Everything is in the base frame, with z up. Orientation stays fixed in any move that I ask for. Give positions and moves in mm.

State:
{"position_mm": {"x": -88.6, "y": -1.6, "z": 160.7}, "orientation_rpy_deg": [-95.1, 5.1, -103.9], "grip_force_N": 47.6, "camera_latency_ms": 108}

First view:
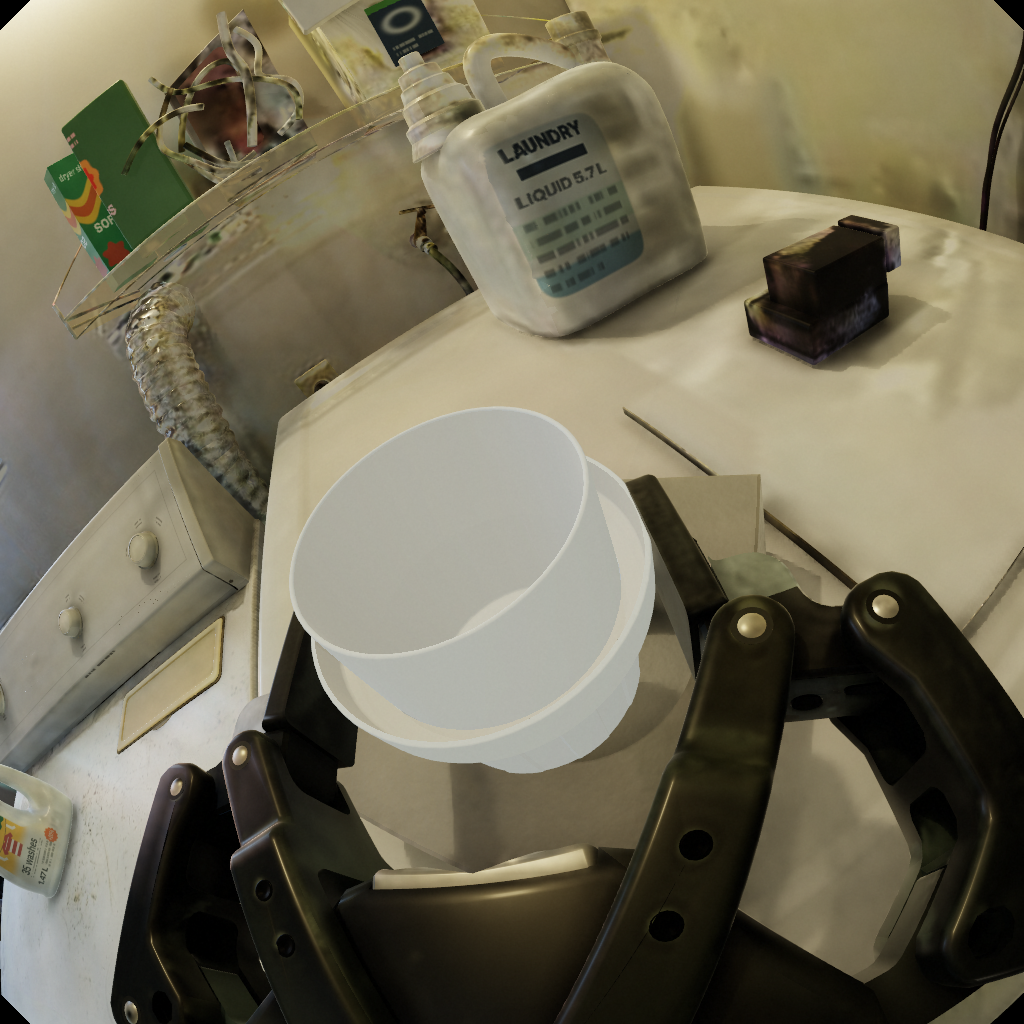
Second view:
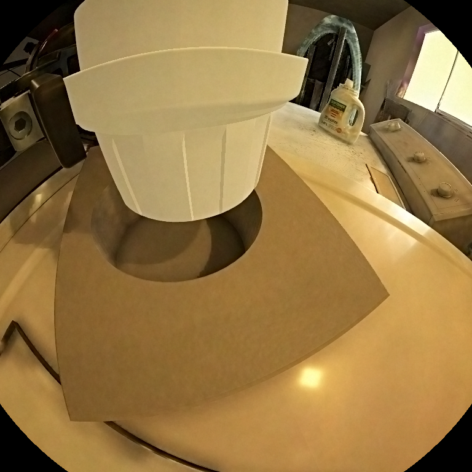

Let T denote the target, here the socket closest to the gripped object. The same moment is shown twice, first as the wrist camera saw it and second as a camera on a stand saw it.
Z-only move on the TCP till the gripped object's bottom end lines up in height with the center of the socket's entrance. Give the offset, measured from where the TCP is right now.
{"x": 0.0, "y": 0.0, "z": -5.5}
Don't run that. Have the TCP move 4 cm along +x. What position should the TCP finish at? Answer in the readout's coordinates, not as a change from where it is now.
{"x": -48.6, "y": -1.6, "z": 160.7}
